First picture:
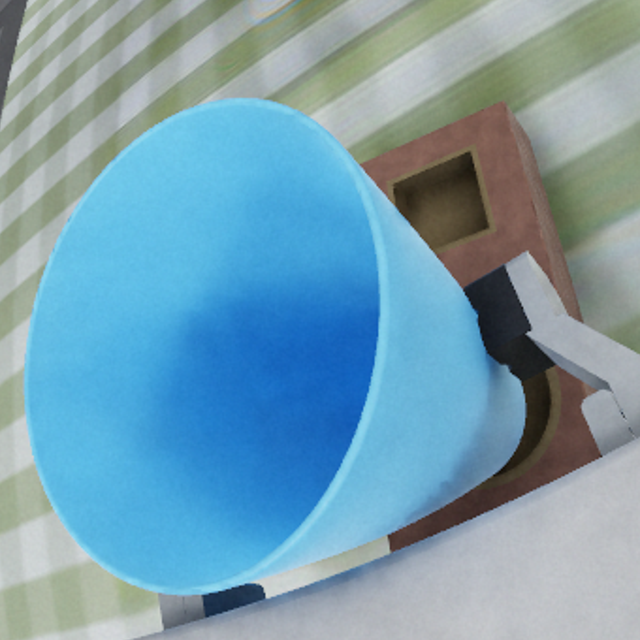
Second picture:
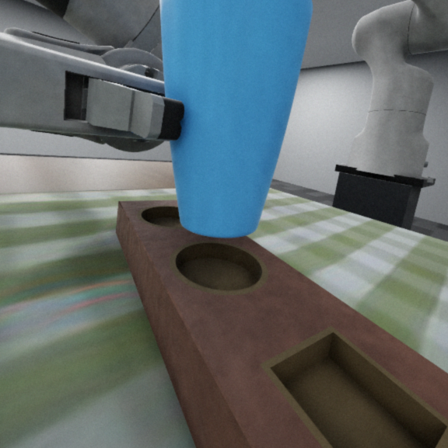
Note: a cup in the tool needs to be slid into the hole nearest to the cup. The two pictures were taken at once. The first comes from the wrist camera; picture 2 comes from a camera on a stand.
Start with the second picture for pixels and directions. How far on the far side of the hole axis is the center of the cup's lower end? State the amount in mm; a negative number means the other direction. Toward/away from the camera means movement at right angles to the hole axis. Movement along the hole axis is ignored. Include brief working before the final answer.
The second picture: leading end at [218, 224], hole at [219, 262]
The first picture: leading end at [454, 413], hole at [478, 404]
Let g be the gap along the axis, d the offset away from the second picture's camera, and s the offset to the right in the second picture
s ≈ -3.2 mm
In the second picture it looks 19.3 mm out along the axis: 0.88 g + 0.48 d + 0.01 s = 19.3
In the first picture it looks 4.9 mm across the axis (down is positive): 1.0 d + 0.03 s = 4.9
Solving: g = 19.2 mm, d = 5.0 mm
So: 5.0
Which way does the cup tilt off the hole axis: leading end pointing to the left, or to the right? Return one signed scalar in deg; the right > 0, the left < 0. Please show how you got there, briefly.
Leading end at [218, 224]
50 mm back along its center line: [226, 134]
If it were straight, that would be at [232, 134]
The difference has a component of 6.1 px to the left
At about 1.87 px/mm, that's 6.1 / 1.87 = 3.3 mm
Its tail end leans asin(3.3 / 50) = 4° that way, so its leading end points to the right
So: 4
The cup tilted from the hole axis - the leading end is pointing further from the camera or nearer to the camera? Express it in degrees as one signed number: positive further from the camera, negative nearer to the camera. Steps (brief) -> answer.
If it were straight, the cup would be seen about 69° from end-on
It's seen about 72° from end-on
Its tail end leans 72 - 69 = 3° further from the camera, so its leading end points nearer to the camera
So: -3
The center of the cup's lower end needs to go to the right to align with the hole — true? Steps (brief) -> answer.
Leading end at [218, 224], hole at [219, 262]
Gap along the axis ≈ 19.3 mm
Pushed straight in, it lands at [214, 257]
Its miss has a component of 5.8 px to the left
Scale that way ≈ 1.8 px/mm
Offset = 5.8 / 1.8 = 3.2 mm
So: yes
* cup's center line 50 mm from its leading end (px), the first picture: [365, 390]
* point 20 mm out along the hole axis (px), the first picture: [450, 392]
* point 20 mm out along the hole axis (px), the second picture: [224, 227]
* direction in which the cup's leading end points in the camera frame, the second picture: [-0.08, 0.99, 0.08]
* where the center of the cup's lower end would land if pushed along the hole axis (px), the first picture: [481, 422]
